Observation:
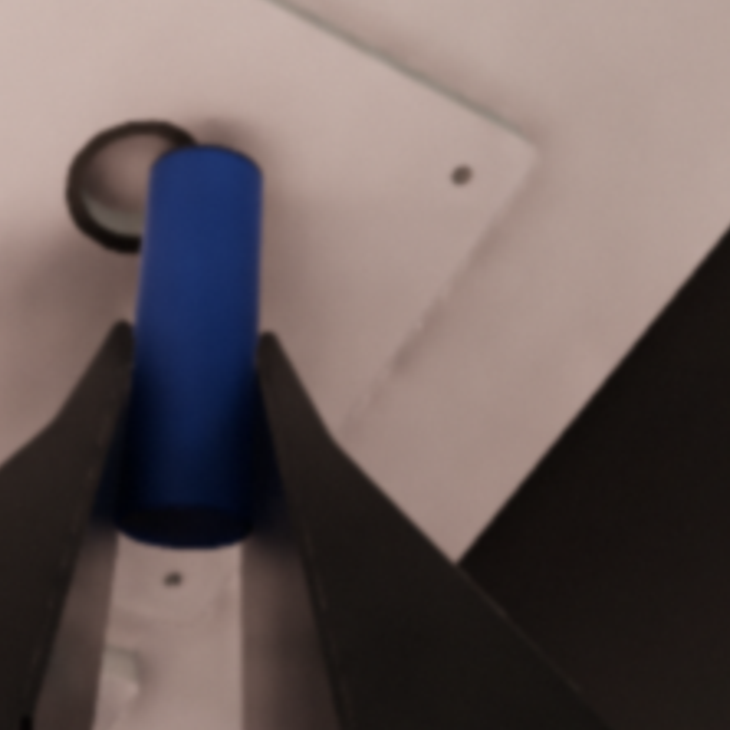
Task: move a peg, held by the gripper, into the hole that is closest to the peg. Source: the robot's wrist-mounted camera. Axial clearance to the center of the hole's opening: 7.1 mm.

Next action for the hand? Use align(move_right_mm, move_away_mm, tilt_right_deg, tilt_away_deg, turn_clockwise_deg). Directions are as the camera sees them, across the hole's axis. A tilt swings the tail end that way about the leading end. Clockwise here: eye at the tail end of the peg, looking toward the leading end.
align(-9.6, 2.4, 19, -25, 0)

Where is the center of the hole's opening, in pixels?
[139, 187]

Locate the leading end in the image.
[206, 175]

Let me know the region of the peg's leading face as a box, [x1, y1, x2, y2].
[149, 141, 263, 206]

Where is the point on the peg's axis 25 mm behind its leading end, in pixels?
[196, 335]

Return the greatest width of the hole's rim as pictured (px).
117

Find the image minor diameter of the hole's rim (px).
101

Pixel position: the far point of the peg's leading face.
[223, 205]

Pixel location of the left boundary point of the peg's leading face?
[150, 178]

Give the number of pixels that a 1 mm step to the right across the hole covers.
6.8

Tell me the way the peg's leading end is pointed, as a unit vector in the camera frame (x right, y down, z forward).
[0.04, -0.82, 0.58]

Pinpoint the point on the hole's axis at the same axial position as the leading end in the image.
[146, 210]

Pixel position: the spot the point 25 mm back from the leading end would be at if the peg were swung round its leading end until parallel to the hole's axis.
[243, 267]

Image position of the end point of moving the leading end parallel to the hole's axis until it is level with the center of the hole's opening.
[197, 153]
